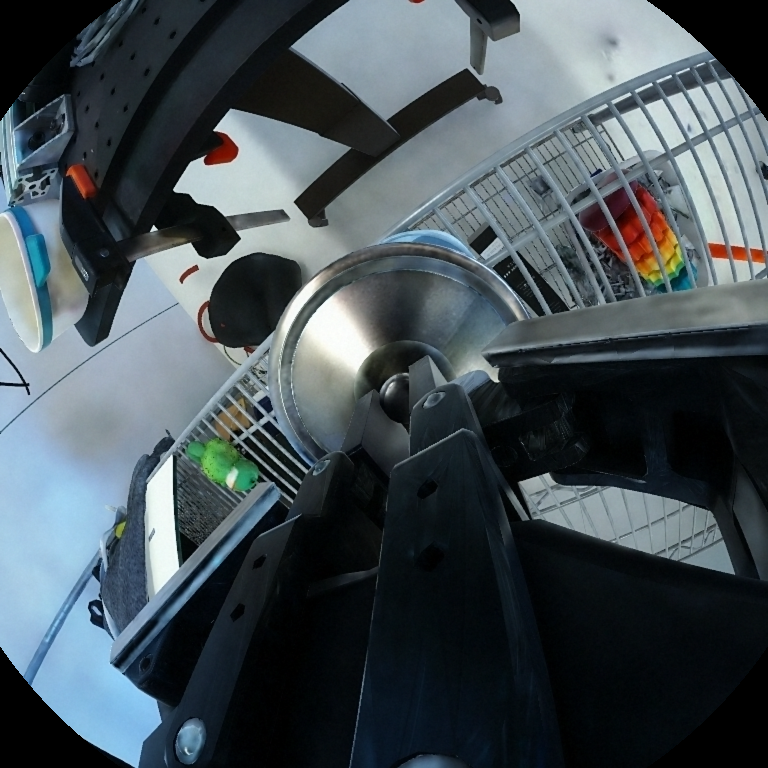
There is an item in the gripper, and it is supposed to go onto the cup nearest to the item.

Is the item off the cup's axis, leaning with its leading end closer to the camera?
No
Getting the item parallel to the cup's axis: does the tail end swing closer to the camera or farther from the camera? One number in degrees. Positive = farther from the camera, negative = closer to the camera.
15
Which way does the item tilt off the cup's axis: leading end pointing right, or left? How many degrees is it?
Left, 7°
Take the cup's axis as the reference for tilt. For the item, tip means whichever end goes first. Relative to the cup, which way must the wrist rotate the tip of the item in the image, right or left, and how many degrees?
Right, 7 degrees
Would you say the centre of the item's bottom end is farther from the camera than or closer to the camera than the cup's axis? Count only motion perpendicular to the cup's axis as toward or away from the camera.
Farther
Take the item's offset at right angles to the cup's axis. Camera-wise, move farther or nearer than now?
Nearer
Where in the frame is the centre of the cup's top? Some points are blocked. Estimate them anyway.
(419, 301)
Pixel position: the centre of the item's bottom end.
(405, 386)
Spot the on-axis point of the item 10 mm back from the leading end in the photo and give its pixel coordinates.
(406, 398)
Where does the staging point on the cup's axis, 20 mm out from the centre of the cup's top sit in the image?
(410, 322)
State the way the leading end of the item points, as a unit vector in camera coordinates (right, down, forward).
[0.04, -0.35, 0.93]
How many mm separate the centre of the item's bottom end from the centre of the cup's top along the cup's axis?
13.3 mm
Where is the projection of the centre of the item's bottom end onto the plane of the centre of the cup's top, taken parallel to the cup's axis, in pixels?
(411, 368)
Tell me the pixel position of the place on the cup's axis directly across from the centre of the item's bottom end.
(414, 314)
